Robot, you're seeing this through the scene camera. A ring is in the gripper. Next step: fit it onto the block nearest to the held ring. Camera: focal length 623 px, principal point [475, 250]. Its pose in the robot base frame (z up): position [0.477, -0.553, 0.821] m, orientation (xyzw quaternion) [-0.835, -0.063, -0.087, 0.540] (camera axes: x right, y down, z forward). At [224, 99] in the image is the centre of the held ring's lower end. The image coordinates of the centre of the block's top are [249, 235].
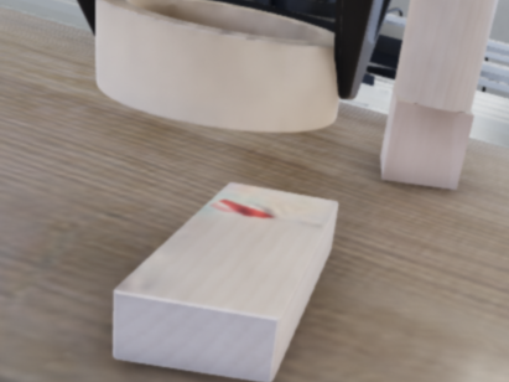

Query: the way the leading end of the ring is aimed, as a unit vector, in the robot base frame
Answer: [-0.01, -0.01, -1.00]

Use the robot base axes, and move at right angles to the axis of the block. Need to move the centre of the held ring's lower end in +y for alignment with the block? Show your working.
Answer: Move right ≈ 6.4 mm, along [0.95, 0.32, 0.00]
Move away from the camera ≈ 4.9 mm, along [-0.32, 0.95, 0.00]
y: 6.4 × 0.32 + 4.9 × 0.95 = 6.7 mm
Answer: Yes

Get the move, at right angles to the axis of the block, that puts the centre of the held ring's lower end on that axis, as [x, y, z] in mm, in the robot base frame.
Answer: [4.5, 6.7, 0.0]

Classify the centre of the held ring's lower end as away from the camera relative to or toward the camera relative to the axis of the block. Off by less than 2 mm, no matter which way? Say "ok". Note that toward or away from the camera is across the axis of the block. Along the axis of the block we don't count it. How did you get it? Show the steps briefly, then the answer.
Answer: Leading end at [224, 99], block at [249, 235]
Gap along the axis ≈ 30.7 mm
Pushed straight on, it lands at [217, 243]
Its miss has a component of 10.0 px toward the camera
Scale that way ≈ 2.03 px/mm
Offset = 10.0 / 2.03 = 4.9 mm
Answer: Toward

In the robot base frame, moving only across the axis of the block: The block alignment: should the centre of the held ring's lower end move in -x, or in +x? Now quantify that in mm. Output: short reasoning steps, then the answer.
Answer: Move right ≈ 6.4 mm, along [0.95, 0.32, 0.00]
Move away from the camera ≈ 4.9 mm, along [-0.32, 0.95, 0.00]
x: 6.4 × 0.95 + 4.9 × -0.32 = 4.5 mm
Answer: +x, 4.5 mm
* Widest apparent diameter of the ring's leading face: 243 px
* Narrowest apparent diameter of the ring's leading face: 54 px
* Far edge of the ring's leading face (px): [228, 76]
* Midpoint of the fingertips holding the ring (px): [239, 73]
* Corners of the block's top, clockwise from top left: [109, 289], [228, 179], [340, 200], [281, 318]
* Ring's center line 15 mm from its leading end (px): [230, 17]
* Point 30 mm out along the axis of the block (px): [259, 101]
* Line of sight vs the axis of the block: 65°
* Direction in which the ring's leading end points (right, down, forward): [-0.23, 0.89, 0.39]
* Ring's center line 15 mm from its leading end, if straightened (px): [229, 16]
